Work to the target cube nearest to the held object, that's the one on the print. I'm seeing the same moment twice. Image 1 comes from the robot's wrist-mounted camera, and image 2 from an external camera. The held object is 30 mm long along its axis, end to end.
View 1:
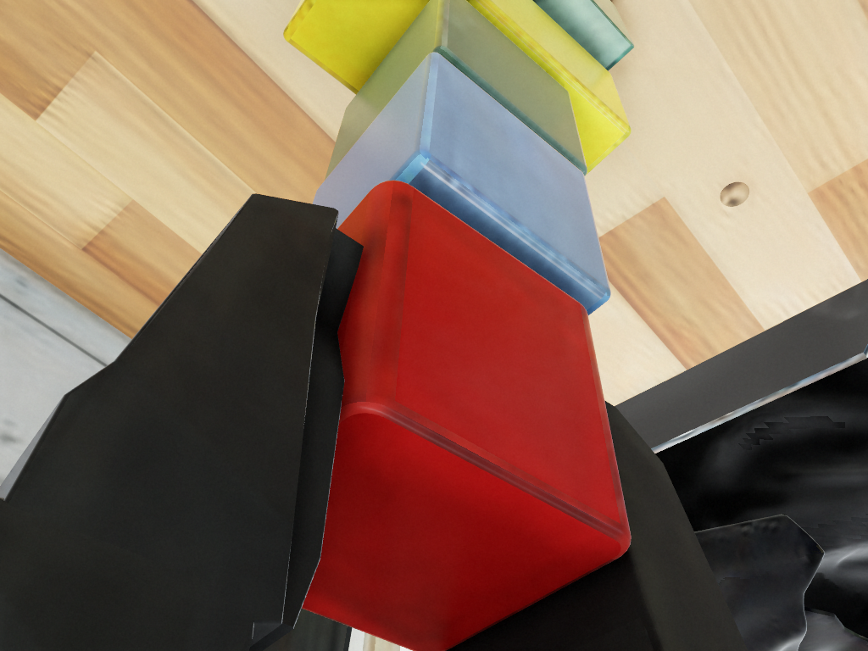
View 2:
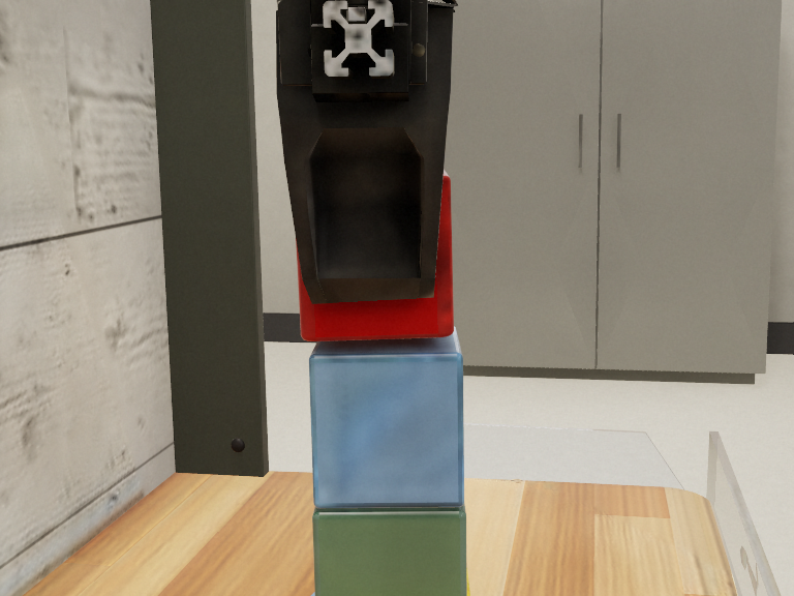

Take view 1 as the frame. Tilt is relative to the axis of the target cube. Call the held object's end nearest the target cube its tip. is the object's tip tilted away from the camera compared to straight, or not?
no
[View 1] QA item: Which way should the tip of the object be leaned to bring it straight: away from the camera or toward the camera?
The tip should be leaned 2° away from the camera.
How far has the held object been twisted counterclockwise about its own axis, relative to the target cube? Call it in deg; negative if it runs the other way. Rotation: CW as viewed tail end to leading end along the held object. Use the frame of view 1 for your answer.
1
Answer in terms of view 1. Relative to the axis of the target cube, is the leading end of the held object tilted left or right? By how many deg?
1° left
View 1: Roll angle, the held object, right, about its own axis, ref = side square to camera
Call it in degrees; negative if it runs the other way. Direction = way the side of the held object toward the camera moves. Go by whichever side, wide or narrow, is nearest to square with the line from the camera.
35
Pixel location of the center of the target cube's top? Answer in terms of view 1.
(440, 308)
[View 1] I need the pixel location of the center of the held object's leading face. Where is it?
(417, 323)
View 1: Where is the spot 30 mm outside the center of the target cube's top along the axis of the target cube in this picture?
(429, 523)
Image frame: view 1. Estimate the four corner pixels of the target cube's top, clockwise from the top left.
(420, 148), (617, 299), (455, 425), (271, 316)
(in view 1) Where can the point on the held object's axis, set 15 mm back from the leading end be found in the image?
(411, 422)
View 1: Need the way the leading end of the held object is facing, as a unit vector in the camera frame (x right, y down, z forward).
[0.03, -0.67, 0.75]
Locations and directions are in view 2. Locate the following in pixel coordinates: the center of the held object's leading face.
(379, 323)
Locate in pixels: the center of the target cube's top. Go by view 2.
(387, 338)
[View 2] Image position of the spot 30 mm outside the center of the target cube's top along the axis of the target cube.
(384, 186)
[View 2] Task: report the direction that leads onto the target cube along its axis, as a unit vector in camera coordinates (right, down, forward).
[0.02, 0.99, 0.16]
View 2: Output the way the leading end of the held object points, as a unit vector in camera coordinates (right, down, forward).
[0.03, 0.98, 0.19]
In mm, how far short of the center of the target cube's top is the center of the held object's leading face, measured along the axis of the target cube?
2.7 mm
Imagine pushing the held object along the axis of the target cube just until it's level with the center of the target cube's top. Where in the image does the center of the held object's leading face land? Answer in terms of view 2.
(379, 336)
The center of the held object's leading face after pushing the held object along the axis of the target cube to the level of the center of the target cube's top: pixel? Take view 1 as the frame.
(419, 308)
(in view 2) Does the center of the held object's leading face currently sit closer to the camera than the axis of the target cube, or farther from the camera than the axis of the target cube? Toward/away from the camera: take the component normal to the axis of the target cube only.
farther
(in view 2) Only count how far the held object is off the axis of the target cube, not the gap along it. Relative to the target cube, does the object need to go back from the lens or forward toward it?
Forward toward the lens, 1.9 mm.
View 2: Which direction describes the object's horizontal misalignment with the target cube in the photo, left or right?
Left
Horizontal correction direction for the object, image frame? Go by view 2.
right
